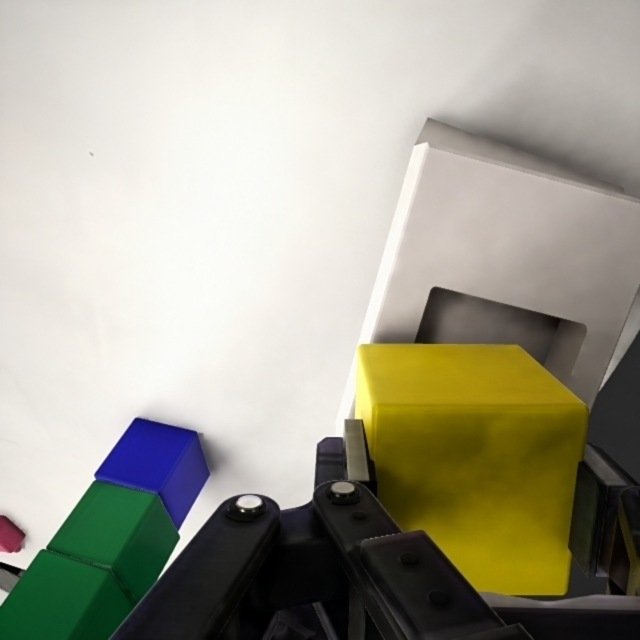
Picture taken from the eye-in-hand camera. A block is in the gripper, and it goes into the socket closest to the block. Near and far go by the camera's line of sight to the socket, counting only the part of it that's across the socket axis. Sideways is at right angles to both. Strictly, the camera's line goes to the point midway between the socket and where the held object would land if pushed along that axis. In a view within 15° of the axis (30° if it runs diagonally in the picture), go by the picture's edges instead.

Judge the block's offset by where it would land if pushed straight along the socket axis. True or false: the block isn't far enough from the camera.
False
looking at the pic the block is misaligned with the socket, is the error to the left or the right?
to the left
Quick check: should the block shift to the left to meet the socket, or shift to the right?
It should shift to the right.
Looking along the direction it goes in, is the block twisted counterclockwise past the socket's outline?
Yes.
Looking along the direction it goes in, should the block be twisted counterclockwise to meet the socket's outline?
No.
